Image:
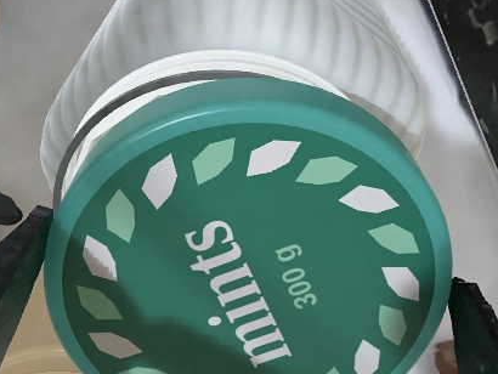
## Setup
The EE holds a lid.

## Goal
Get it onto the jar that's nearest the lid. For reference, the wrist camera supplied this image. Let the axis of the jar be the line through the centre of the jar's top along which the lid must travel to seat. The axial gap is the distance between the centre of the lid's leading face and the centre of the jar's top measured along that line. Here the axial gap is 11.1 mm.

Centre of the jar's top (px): [224, 225]
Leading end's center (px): [250, 255]
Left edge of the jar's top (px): [51, 217]
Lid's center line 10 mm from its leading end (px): [251, 284]
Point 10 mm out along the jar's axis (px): [221, 253]
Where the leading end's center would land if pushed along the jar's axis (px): [251, 223]
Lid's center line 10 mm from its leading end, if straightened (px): [249, 289]

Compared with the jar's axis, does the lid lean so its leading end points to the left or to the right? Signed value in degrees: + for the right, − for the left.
-1.8

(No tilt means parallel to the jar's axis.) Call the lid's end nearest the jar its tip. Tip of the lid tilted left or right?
Left

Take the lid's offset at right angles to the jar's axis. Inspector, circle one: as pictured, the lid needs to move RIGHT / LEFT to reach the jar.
Left

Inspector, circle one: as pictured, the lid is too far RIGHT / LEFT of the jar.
Right

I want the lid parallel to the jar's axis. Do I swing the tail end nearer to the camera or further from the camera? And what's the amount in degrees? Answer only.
Further, 7.3°

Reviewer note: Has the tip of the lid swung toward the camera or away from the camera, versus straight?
The tip has swung 7.3° away from the camera.
